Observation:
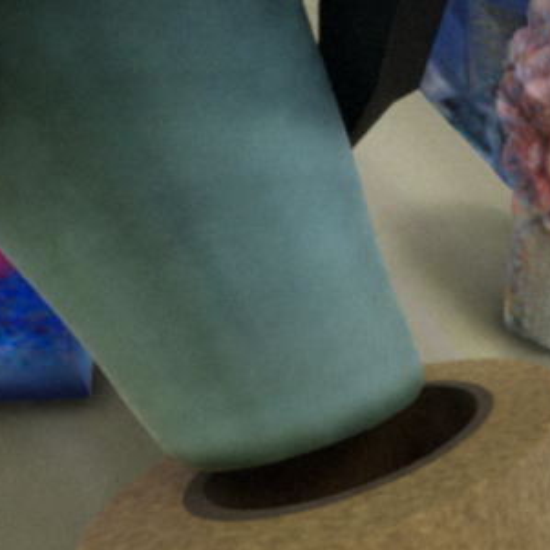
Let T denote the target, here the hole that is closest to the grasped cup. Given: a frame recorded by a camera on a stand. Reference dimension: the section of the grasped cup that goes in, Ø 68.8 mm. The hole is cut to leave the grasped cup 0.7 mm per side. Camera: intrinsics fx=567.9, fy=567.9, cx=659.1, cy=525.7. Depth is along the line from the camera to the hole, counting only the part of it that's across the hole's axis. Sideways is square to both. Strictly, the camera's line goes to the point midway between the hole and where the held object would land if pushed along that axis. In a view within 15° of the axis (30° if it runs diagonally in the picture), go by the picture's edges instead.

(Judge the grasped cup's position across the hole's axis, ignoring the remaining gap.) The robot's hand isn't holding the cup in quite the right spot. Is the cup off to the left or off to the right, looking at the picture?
It's off to the left.
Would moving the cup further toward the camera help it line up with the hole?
Yes
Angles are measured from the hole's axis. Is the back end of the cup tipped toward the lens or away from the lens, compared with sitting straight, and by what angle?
Away from the lens, 3°
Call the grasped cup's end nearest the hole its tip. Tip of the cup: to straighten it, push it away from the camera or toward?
Away
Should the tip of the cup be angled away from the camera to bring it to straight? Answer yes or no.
yes
